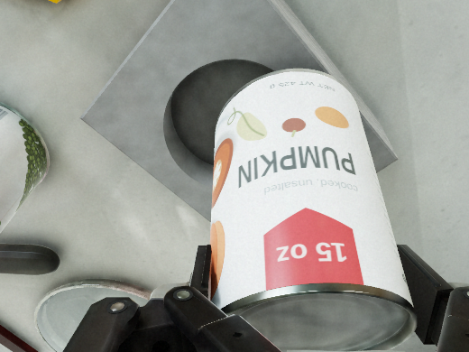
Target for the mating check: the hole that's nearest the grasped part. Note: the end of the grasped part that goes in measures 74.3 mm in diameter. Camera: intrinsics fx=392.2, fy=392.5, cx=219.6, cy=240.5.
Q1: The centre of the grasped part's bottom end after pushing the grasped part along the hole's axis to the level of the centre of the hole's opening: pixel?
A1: (284, 123)
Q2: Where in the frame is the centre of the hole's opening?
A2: (232, 132)
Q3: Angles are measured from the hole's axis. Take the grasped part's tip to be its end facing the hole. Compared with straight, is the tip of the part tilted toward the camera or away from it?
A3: The tip is tilted 13° toward the camera.
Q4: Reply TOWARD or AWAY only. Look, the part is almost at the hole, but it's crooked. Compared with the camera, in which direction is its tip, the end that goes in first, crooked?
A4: TOWARD
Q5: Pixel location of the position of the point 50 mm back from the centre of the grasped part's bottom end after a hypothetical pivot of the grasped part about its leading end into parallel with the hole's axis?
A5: (290, 186)
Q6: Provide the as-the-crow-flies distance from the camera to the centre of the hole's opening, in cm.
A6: 22.8 cm
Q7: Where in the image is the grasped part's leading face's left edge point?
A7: (214, 135)
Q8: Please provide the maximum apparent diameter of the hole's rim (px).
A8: 141 px
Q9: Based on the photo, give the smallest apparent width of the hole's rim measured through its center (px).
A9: 131 px
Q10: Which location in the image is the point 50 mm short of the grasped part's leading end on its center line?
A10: (293, 205)
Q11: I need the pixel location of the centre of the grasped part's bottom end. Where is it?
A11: (285, 132)
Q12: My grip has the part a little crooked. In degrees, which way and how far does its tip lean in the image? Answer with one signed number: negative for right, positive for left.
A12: 2°
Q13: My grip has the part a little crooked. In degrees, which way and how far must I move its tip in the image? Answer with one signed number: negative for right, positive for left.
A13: -2°
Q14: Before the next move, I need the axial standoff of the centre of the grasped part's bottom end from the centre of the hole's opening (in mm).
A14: 10.9 mm
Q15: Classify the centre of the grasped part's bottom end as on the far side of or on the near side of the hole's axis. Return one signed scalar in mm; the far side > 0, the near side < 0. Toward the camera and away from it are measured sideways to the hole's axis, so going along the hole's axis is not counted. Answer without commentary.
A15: -5.2
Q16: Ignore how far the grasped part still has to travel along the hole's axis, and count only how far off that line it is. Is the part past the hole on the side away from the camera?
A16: No
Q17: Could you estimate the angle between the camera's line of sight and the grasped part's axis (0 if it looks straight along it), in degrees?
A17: 40°
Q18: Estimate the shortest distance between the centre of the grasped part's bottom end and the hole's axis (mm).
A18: 28.8 mm
